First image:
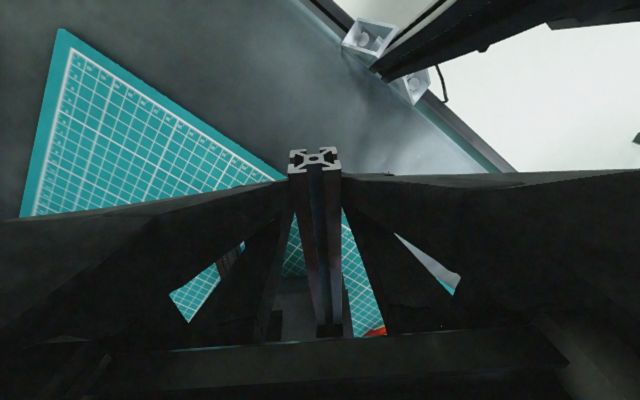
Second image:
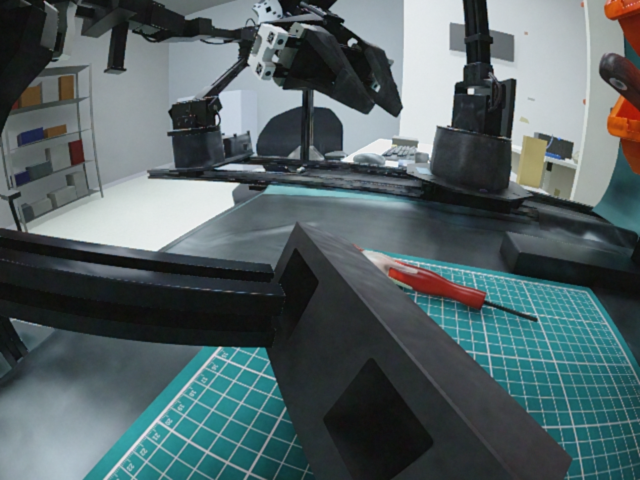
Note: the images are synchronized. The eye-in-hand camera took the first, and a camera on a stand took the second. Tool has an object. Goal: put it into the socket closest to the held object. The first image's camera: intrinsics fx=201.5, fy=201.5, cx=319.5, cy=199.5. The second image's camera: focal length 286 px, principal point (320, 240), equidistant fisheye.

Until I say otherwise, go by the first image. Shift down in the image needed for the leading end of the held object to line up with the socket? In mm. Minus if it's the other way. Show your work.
Leading end at (328, 311), socket at (328, 321)
Gap along the axis ≈ 4.6 mm
Pushed straight in, it lands at (328, 312)
Its miss has a component of 8.7 px up in the image
Scale that way ≈ 1.35 px/mm
Offset = 8.7 / 1.35 = 6.4 mm
Final answer: 6.4

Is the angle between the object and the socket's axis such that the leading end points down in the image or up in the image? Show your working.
Leading end at (328, 311)
50 mm back along its center line: (325, 278)
If it were straight, that would be at (325, 292)
The difference has a component of 13.7 px up in the image
At about 1.55 px/mm, that's 13.7 / 1.55 = 8.8 mm
Its tail end leans asin(8.8 / 50) = 10° that way, so its leading end points down in the image
Final answer: Down

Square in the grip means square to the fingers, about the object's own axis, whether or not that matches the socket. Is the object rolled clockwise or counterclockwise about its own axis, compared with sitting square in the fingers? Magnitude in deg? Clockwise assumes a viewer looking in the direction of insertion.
1° counterclockwise

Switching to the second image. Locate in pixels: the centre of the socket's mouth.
(291, 292)

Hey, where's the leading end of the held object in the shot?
(270, 304)

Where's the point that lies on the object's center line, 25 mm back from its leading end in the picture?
(191, 299)

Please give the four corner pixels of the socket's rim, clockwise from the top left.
(295, 246), (319, 282), (287, 342), (270, 299)

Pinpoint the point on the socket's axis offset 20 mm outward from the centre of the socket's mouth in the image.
(231, 278)

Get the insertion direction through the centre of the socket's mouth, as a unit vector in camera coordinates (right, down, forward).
[0.82, 0.28, 0.50]

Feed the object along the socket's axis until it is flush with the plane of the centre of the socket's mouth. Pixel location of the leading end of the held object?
(283, 307)

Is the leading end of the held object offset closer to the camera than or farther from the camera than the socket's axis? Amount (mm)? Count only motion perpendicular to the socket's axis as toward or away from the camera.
3.7 mm farther

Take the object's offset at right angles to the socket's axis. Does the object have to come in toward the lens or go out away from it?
in
